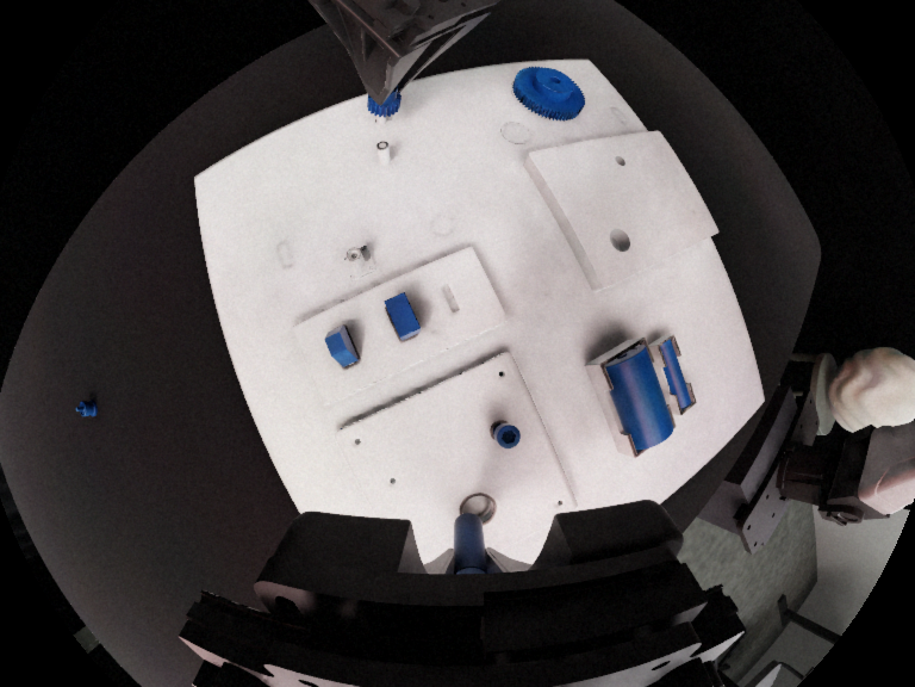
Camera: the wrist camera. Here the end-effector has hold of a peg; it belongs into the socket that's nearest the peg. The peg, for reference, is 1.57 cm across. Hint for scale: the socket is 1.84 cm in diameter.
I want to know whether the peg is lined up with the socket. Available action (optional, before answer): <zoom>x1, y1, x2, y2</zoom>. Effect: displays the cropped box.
<zoom>400, 470, 520, 590</zoom>
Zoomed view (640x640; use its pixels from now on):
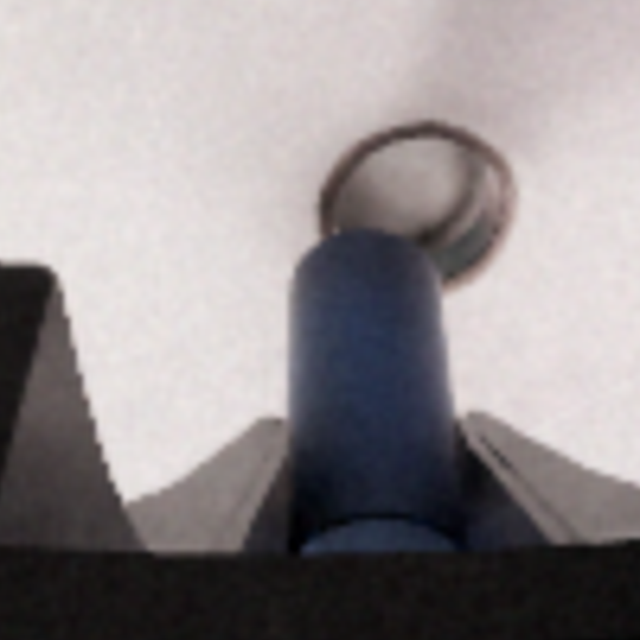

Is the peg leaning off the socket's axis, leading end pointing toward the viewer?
Yes

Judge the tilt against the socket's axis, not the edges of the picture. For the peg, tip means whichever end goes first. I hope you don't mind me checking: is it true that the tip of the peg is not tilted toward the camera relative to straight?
No

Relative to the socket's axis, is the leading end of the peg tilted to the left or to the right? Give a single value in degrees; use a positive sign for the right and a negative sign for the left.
8

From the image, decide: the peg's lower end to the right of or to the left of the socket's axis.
Left

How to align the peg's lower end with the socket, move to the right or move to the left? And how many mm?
Right, 8.5 mm

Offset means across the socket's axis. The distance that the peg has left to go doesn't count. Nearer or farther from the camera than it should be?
farther

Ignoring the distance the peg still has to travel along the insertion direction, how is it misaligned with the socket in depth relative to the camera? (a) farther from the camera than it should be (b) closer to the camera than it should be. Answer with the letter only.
a
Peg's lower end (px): [364, 288]
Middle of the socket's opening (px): [419, 213]
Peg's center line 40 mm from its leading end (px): [375, 518]
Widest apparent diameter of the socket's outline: 170 px
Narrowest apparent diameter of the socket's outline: 146 px
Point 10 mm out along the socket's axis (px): [436, 248]
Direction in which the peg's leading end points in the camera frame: [0.01, -0.01, 1.00]
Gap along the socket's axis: 9.8 mm
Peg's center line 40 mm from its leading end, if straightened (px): [433, 478]
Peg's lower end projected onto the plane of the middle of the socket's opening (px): [351, 252]
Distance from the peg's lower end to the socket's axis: 8.6 mm
